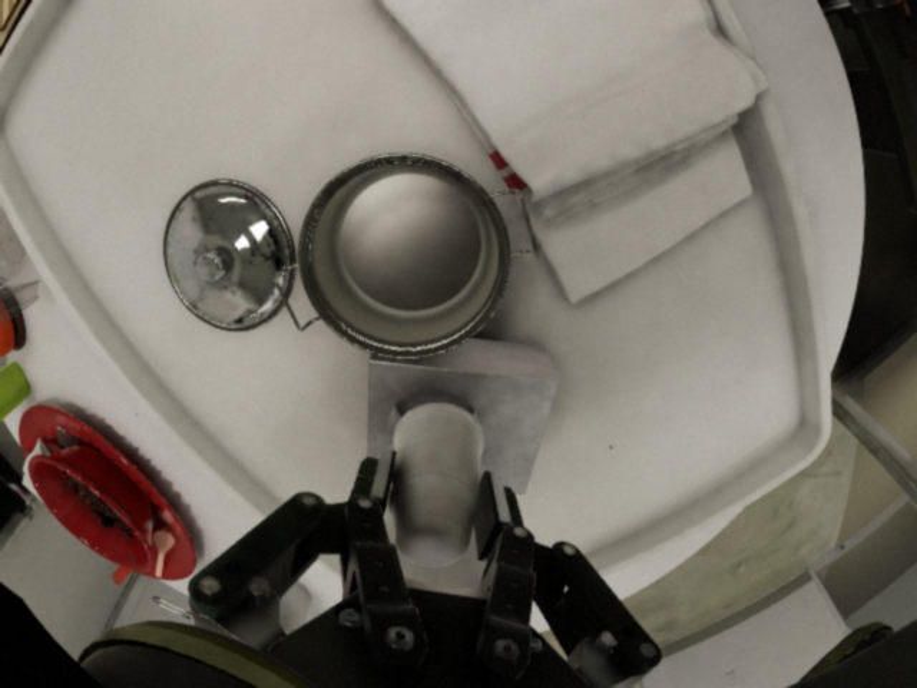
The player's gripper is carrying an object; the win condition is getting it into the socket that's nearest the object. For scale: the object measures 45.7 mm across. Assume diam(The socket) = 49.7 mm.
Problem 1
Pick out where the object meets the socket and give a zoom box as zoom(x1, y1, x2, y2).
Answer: zoom(290, 280, 570, 560)
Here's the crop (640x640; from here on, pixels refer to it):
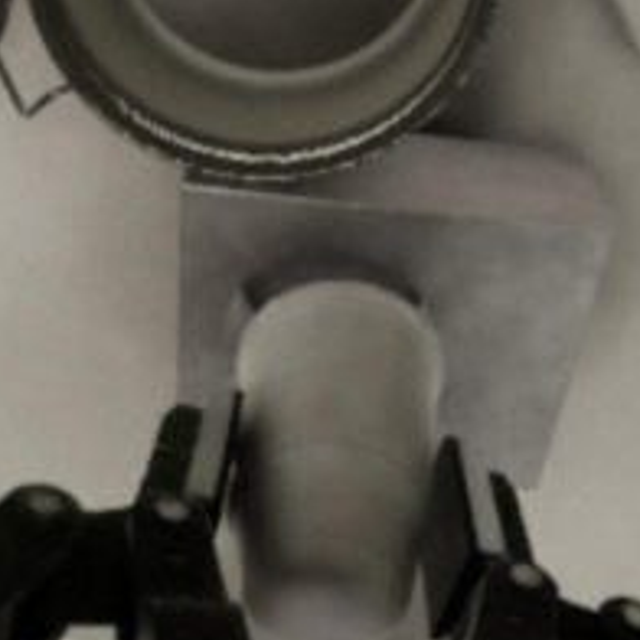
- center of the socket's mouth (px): [328, 337]
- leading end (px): [340, 367]
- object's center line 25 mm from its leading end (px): [336, 439]
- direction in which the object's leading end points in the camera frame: [-0.01, -0.38, 0.92]
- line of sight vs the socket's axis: 38 degrees
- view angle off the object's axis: 36 degrees
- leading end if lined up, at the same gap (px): [325, 382]
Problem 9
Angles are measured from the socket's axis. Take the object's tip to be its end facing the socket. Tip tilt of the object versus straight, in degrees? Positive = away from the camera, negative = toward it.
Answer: +4°
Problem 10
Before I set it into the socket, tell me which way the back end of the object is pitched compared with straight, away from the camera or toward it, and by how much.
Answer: Toward the camera by 4°
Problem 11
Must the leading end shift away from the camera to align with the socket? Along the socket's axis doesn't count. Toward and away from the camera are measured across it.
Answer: yes
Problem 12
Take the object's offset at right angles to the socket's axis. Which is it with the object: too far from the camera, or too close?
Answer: Too close to the camera, 5 mm.
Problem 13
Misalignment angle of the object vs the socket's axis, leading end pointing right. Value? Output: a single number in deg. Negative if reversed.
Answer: 0
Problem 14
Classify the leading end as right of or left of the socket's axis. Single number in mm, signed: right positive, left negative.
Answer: 3
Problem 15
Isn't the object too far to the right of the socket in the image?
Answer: Yes
